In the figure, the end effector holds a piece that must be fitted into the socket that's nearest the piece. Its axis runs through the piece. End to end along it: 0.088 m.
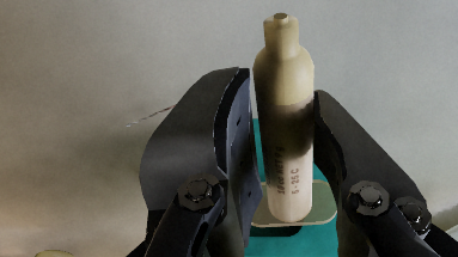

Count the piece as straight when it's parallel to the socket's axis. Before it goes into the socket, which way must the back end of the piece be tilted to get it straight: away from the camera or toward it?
The back end must be tilted 2° toward the camera.
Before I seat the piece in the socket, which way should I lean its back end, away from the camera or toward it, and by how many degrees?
Toward the camera, by 2 degrees.
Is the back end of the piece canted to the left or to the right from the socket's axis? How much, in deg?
left, 7°
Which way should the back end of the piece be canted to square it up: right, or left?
It should be canted right.
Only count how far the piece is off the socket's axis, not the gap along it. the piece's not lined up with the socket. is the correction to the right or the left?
to the left
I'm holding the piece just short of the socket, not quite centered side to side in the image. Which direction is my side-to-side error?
Rightward.
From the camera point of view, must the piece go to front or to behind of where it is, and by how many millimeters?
To front, 1.9 mm
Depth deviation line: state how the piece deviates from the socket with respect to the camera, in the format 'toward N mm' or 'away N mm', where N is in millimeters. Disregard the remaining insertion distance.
away 1.9 mm
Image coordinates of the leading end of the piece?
(290, 203)
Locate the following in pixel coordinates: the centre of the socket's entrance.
(255, 210)
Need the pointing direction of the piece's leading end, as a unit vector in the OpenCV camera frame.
[0.04, 0.76, 0.65]
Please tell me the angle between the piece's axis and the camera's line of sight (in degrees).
34°
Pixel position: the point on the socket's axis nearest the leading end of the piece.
(255, 203)
